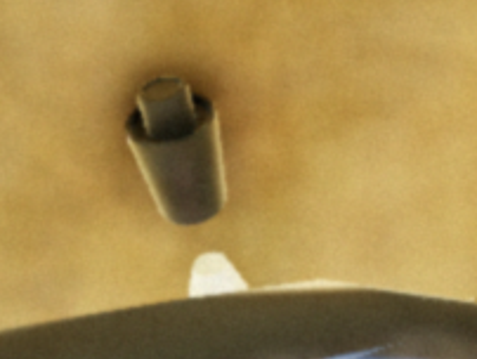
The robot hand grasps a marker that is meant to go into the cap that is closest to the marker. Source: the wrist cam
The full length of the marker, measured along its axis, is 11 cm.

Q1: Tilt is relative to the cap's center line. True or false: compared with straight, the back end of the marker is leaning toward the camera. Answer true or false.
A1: true
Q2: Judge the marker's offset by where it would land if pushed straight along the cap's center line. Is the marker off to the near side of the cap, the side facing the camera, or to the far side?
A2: near
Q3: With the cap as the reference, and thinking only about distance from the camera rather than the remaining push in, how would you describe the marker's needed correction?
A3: Further from the camera
